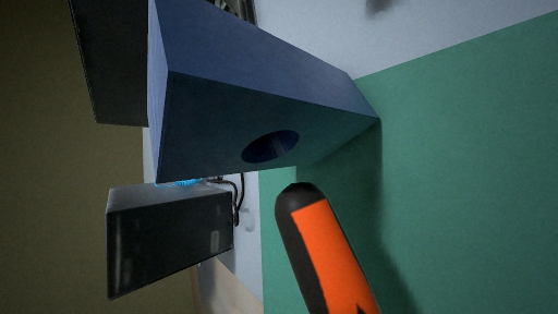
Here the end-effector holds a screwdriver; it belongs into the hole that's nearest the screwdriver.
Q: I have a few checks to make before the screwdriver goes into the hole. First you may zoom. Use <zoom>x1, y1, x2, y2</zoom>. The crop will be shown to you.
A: <zoom>150, 64, 400, 314</zoom>
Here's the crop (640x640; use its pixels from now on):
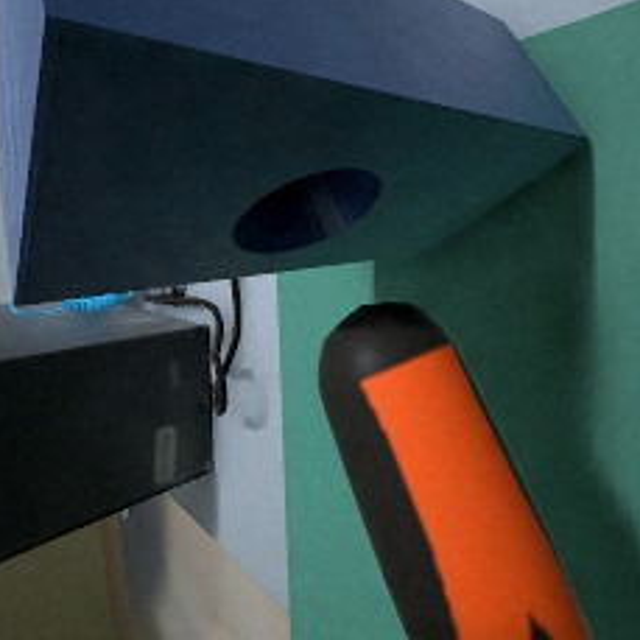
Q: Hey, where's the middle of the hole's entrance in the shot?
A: (309, 215)
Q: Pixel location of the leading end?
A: (360, 305)
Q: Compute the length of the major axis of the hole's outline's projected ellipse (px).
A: 159 px
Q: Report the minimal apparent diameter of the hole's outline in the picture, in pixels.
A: 66 px
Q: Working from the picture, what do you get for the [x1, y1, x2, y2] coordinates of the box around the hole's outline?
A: [232, 168, 381, 253]
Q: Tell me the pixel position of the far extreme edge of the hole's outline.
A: (321, 241)
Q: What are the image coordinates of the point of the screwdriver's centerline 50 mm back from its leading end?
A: (471, 565)
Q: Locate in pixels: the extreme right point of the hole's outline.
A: (381, 186)
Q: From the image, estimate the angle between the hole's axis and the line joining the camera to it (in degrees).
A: 66 deg
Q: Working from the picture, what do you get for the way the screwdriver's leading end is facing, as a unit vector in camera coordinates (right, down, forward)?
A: [-0.37, -0.88, 0.30]
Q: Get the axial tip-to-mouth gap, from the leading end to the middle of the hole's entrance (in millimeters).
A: 23.5 mm
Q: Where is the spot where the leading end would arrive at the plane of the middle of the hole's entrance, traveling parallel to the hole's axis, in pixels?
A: (321, 211)
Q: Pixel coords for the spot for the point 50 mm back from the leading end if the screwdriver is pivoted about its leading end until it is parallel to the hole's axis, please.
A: (473, 572)
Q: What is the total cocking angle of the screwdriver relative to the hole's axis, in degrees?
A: 3 deg
